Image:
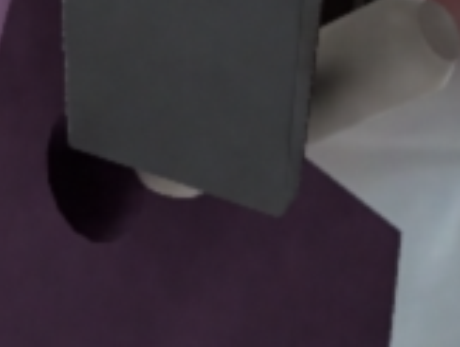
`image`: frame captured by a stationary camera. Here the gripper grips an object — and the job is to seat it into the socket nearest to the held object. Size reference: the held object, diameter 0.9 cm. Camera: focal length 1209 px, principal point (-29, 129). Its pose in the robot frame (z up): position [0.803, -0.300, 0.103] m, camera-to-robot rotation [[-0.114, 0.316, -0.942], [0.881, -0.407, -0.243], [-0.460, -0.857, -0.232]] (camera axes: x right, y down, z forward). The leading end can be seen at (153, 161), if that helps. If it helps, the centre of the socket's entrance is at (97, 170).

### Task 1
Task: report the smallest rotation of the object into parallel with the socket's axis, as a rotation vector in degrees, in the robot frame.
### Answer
[-10, 7, 0]
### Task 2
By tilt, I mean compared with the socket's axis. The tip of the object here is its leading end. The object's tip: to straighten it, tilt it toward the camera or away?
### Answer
Toward, by 5°.
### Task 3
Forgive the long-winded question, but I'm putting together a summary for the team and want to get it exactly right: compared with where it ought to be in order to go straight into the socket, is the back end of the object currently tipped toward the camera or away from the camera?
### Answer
Toward
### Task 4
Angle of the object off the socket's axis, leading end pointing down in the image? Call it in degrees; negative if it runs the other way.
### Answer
+11
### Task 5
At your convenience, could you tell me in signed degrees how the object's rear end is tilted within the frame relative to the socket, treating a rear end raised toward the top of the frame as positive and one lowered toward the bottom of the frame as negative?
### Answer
+11°
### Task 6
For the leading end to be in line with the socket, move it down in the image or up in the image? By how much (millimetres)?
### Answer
up, 0.1 mm
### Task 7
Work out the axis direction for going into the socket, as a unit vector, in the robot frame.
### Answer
[-0.56, -0.83, 0.00]
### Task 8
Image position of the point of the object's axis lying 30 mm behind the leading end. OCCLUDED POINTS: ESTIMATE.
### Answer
(410, 43)
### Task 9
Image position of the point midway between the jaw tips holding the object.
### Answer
(220, 115)
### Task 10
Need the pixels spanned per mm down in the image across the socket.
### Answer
9.8
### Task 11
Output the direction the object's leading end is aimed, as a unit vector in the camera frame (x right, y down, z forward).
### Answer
[-0.56, 0.33, 0.76]
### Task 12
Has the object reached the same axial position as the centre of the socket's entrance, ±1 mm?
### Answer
no
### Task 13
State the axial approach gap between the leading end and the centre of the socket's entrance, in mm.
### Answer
7.0 mm
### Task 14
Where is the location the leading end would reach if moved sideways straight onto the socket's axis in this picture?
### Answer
(151, 161)
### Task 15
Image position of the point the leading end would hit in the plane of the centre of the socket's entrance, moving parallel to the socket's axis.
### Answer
(100, 171)
